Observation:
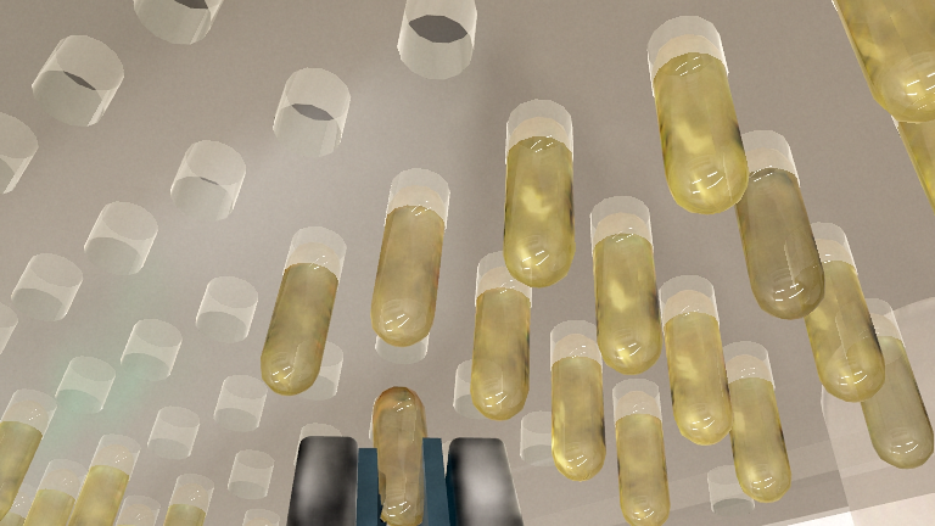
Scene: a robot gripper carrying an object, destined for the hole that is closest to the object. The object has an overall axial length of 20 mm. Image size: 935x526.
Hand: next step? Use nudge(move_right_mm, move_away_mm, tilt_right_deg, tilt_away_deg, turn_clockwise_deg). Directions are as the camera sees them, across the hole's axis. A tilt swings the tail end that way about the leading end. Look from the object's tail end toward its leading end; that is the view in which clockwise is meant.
nudge(-0.3, -2.0, -7, 18, 0)
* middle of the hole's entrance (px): (401, 349)
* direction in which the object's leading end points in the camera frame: [-0.11, -0.52, 0.85]
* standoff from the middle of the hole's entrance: 5.2 mm
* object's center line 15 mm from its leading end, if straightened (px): (381, 513)
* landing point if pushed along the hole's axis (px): (402, 359)
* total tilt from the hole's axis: 20 deg
